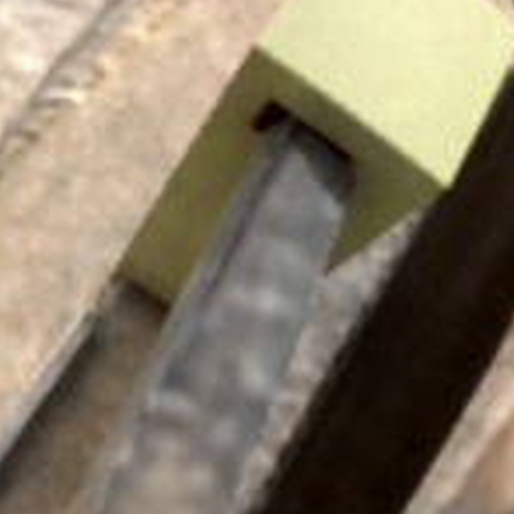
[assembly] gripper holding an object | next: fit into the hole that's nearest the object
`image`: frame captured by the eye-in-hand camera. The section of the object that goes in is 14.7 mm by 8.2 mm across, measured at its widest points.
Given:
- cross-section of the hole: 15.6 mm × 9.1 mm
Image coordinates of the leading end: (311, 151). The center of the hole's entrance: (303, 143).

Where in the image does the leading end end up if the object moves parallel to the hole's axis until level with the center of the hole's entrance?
(313, 148)
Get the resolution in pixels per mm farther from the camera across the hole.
3.9
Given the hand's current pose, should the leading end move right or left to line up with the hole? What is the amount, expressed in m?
0.002 m left
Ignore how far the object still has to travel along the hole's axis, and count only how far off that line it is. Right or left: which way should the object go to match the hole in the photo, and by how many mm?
Left, 2 mm
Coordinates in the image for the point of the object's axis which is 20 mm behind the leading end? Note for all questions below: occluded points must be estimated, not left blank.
(266, 257)
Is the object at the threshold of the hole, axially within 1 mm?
Yes
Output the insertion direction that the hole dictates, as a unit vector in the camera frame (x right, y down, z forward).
[0.53, -0.81, 0.26]
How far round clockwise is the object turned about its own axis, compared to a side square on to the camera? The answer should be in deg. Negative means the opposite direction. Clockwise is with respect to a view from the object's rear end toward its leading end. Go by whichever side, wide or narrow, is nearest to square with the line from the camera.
27
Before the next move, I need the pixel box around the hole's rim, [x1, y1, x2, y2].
[250, 98, 359, 186]
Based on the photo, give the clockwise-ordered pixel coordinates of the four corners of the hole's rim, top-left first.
(271, 98), (359, 162), (333, 186), (250, 126)
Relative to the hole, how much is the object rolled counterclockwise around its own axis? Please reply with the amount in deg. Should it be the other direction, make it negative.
-15
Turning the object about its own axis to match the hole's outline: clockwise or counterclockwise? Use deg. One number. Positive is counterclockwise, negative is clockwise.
15
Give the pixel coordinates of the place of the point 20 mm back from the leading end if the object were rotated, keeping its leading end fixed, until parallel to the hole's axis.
(248, 250)
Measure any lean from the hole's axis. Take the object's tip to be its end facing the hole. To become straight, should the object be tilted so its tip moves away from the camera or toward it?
It should be tilted so its tip moves toward the camera.
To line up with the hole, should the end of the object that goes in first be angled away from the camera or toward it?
toward
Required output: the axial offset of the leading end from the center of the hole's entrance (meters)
0.001
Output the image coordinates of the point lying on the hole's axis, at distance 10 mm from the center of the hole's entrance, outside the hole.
(273, 191)
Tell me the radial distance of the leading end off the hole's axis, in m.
0.002
